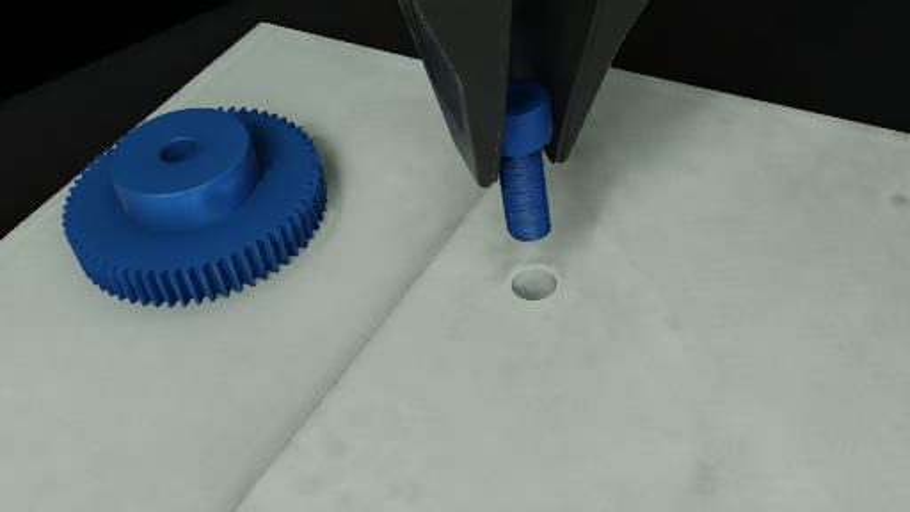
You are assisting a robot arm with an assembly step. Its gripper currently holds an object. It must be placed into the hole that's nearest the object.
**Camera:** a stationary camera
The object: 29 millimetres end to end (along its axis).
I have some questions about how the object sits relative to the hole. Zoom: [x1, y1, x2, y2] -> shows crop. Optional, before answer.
[280, 80, 650, 450]
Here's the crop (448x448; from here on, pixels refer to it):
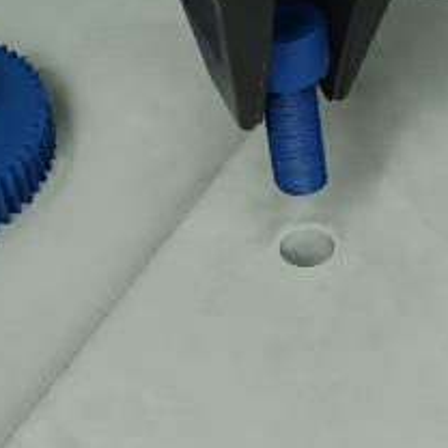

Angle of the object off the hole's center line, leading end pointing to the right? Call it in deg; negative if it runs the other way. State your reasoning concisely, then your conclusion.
Leading end at (300, 179)
20 mm back along its center line: (285, 71)
If it were straight, that would be at (293, 76)
The difference has a component of 7.1 px to the left
At about 7.06 px/mm, that's 7.1 / 7.06 = 1.0 mm
Its back end leans asin(1.0 / 20) = 3° that way, so its leading end points to the right
So: 3

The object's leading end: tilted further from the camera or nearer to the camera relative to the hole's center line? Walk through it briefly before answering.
Leading end at (300, 179)
20 mm back along its center line: (285, 71)
If it were straight, that would be at (293, 76)
The difference has a component of 6.7 px further from the camera
At about 4.37 px/mm, that's 6.7 / 4.37 = 1.5 mm
Its back end leans asin(1.5 / 20) = 4° that way, so its leading end points nearer to the camera
So: nearer

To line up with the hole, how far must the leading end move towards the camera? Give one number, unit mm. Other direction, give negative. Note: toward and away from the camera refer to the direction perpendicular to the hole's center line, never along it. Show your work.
Leading end at (300, 179), hole at (306, 246)
Gap along the axis ≈ 18.6 mm
Pushed straight in, it lands at (306, 263)
Its miss has a component of 16.4 px nearer to the camera
Scale that way ≈ 4.41 px/mm
Offset = 16.4 / 4.41 = 3.7 mm
So: -3.7
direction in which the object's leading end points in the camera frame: [0.15, 0.76, 0.63]
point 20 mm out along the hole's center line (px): (300, 156)
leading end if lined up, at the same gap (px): (300, 163)
